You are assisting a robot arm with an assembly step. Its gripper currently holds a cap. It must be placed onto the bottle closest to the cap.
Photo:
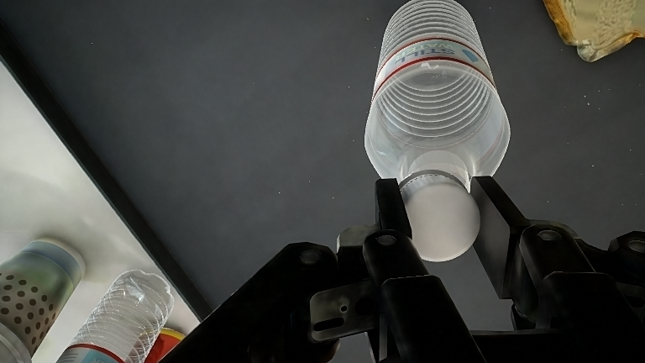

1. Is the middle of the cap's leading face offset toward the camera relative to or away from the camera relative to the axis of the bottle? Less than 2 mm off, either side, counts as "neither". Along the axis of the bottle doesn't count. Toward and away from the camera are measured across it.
Toward
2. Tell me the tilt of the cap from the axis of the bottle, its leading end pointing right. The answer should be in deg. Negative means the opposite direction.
-10
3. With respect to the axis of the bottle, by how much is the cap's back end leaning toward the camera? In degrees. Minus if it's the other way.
+18
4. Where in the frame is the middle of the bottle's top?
[438, 195]
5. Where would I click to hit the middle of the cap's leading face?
[429, 209]
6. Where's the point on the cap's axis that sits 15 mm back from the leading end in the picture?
[438, 222]
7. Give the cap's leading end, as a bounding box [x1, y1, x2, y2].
[388, 168, 470, 248]
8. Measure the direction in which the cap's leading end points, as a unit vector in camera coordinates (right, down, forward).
[0.01, -0.21, 0.98]
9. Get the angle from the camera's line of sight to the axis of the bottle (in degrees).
33°
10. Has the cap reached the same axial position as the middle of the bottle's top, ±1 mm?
No
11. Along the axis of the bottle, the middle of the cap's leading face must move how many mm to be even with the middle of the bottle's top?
13.7 mm
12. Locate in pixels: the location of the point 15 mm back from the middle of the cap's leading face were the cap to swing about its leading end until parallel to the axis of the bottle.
[430, 236]
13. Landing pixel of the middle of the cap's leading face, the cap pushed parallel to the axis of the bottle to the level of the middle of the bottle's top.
[428, 187]
